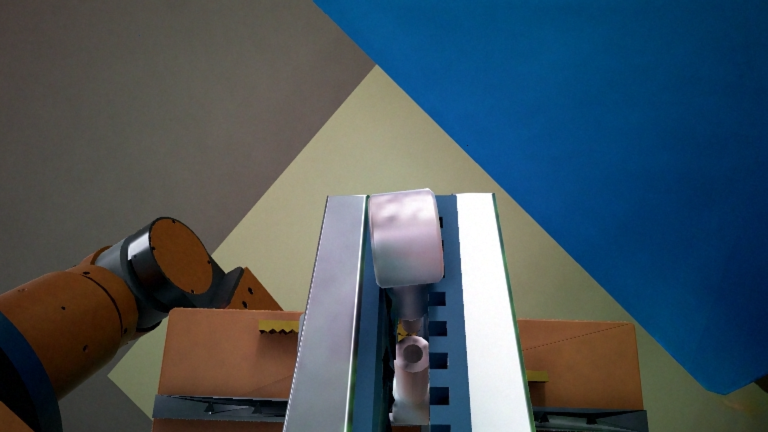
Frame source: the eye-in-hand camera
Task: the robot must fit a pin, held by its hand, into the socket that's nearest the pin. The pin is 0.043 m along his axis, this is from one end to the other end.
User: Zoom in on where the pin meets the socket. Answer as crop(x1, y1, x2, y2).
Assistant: crop(330, 240, 510, 420)
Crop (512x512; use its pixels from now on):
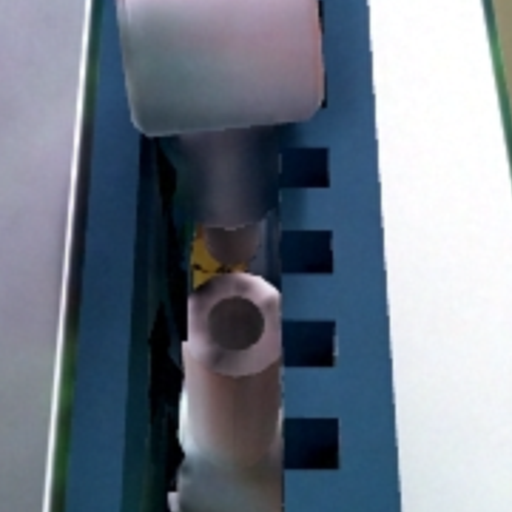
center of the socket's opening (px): (235, 324)
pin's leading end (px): (232, 240)
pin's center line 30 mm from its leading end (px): (218, 63)
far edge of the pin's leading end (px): (235, 213)
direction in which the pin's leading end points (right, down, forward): [0.06, 0.41, 0.91]
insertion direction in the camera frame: [-0.02, 0.53, 0.85]
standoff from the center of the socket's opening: 3.0 mm
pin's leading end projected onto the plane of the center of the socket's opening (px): (229, 259)
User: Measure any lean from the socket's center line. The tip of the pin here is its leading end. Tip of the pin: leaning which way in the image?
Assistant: Right
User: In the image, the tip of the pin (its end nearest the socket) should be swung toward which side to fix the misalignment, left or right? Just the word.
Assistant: left
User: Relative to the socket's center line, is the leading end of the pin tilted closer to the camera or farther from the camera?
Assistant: farther
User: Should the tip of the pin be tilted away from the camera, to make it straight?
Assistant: No
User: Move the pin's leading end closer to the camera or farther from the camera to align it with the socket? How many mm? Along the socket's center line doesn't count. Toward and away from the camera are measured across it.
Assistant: closer, 3.9 mm
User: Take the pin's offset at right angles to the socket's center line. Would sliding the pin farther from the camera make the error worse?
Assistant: Yes
